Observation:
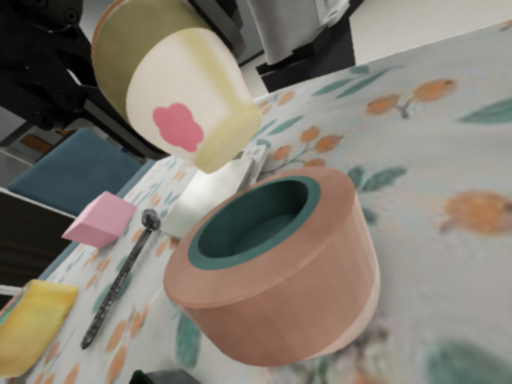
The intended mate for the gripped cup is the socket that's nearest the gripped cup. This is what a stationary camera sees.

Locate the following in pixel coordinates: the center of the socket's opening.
(250, 210)
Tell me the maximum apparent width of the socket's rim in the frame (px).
126 px
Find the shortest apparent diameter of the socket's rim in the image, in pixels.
50 px
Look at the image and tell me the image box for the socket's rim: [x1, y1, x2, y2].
[197, 180, 308, 257]
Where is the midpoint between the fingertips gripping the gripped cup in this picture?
(194, 103)
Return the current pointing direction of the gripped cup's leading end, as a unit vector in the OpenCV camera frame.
[0.70, 0.71, 0.07]
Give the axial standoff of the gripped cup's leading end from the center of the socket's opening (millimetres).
29.7 mm
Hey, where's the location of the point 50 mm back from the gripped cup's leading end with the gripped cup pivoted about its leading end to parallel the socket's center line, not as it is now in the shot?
(175, 36)
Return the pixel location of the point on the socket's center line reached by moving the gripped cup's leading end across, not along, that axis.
(218, 156)
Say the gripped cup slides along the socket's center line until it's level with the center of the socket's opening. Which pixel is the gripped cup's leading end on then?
(261, 195)
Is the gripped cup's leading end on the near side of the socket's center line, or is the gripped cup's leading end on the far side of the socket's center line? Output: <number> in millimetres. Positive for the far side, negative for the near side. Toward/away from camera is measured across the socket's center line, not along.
11.3
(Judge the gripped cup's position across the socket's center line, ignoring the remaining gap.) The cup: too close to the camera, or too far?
Too far
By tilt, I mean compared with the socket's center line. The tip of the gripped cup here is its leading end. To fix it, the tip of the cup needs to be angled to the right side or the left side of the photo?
It needs to be angled to the left side.
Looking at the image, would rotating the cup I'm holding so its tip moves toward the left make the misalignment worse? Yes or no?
No
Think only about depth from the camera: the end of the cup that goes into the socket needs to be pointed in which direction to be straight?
Away from the camera
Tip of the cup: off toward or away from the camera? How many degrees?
Toward, 13.8°
